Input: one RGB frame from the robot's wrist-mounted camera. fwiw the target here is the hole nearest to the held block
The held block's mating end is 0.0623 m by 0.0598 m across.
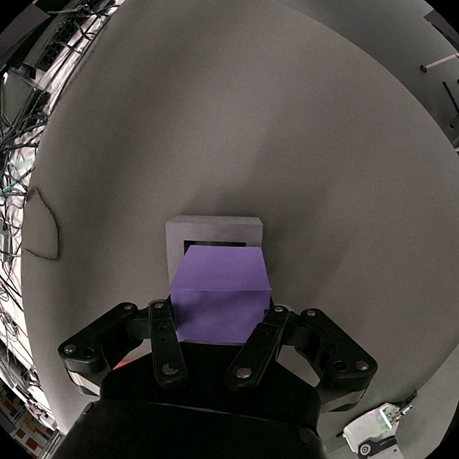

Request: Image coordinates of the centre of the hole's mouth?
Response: (214, 270)

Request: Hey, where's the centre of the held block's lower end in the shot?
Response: (225, 275)

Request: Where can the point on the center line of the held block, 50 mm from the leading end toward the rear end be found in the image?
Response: (221, 313)

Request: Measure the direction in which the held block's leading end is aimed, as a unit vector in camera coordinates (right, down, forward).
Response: [0.05, -0.32, 0.95]

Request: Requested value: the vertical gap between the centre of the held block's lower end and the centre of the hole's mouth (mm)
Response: 22.8 mm

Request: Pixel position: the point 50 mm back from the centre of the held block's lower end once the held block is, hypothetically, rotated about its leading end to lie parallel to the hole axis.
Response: (221, 306)

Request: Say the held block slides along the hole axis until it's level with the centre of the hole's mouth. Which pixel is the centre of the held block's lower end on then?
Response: (227, 266)

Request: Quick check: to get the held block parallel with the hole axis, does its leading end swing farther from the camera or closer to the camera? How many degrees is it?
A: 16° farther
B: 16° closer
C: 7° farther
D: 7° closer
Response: C

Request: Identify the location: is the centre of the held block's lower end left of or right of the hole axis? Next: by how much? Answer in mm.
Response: Right, 11.1 mm

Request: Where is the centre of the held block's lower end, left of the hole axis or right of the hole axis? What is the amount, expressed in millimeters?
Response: Right, 11.1 mm

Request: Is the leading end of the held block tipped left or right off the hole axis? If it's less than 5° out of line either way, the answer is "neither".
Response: neither

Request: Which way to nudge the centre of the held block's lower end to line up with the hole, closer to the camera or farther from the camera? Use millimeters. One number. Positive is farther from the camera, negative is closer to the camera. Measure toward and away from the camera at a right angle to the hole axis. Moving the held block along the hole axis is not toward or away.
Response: 7.0

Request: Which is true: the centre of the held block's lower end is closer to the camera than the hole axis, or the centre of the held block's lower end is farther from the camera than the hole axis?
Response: Closer

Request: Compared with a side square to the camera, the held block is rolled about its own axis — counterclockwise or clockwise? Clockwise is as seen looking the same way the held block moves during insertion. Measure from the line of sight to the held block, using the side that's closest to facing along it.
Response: Counterclockwise
